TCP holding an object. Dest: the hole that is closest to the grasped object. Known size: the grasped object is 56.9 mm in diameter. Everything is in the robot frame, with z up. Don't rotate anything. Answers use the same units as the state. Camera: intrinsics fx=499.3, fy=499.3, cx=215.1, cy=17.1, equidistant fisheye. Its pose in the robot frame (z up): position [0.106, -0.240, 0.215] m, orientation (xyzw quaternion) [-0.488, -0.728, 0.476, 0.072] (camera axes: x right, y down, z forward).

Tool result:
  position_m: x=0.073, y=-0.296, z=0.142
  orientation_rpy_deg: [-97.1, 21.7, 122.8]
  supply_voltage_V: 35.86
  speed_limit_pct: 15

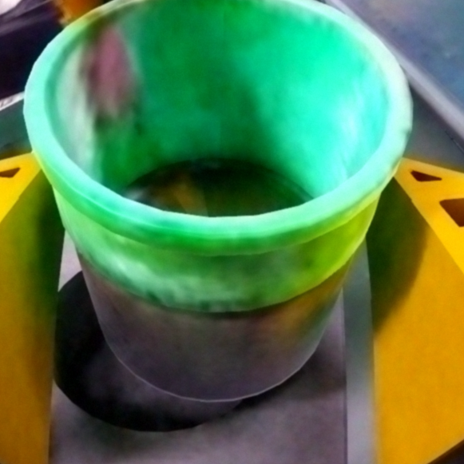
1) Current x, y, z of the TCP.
x=0.073, y=-0.296, z=0.142

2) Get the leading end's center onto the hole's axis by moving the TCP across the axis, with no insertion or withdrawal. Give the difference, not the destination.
x=0.011, y=-0.008, z=0.006
